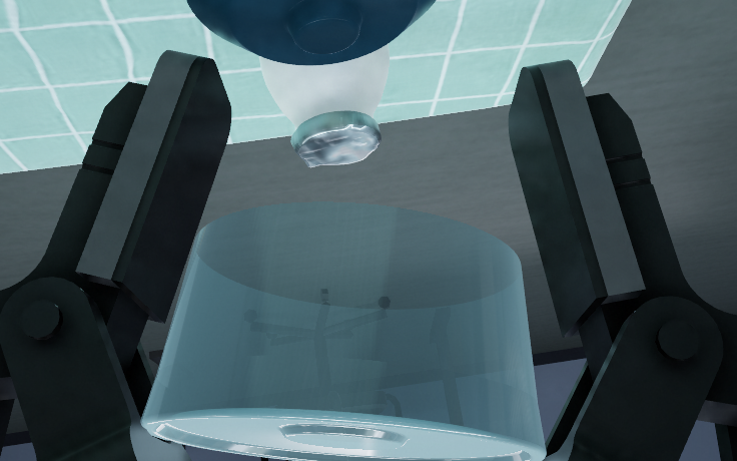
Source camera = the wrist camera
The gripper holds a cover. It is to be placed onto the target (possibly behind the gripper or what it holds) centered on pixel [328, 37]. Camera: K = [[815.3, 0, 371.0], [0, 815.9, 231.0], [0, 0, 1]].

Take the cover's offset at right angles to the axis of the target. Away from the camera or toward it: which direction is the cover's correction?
Toward the camera.
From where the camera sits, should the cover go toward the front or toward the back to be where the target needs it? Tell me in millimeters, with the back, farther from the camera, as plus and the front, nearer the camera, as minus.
-6.5 mm
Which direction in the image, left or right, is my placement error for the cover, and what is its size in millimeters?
Left, 0.7 mm
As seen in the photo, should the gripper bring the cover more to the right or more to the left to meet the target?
It should bring it more to the right.
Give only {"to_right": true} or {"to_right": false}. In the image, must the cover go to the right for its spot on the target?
{"to_right": true}
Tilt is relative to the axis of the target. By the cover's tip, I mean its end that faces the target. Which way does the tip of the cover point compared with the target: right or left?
Right
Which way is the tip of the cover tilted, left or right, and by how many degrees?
Right, 12 degrees
